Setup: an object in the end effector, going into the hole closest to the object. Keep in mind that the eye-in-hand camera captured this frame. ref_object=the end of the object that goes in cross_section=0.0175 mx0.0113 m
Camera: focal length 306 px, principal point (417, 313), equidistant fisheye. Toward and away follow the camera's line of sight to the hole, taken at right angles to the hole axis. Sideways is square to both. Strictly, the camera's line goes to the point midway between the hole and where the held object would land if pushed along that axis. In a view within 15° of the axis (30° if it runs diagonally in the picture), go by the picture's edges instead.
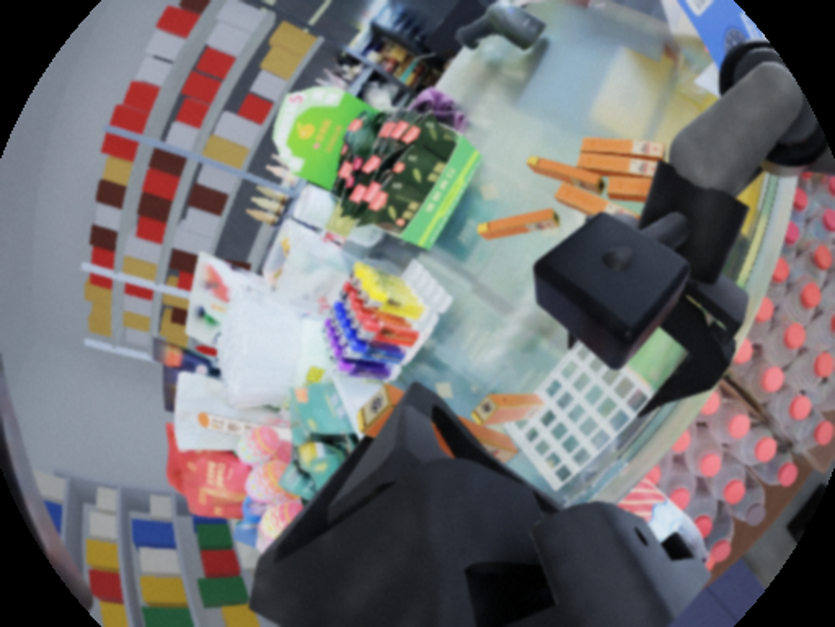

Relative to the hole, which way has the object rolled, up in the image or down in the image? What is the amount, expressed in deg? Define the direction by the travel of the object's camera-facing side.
1° down
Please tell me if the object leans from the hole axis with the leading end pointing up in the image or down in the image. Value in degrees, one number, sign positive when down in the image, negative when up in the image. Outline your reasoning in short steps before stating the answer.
Leading end at (501, 454)
50 mm back along its center line: (434, 431)
If it were straight, that would be at (436, 470)
The difference has a component of 38.5 px up in the image
At about 2.44 px/mm, that's 38.5 / 2.44 = 15.8 mm
Its rear end leans asin(15.8 / 50) = 18° that way, so its leading end points down in the image
=> +18
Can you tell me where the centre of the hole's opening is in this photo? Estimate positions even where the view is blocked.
(554, 432)
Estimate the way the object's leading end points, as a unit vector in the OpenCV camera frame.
[0.72, 0.48, 0.49]
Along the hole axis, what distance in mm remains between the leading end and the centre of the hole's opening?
Can't tell exactly from this far: roughly 72 to 97 mm. A closer look would help.
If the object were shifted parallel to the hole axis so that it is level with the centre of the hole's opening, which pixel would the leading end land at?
(557, 435)
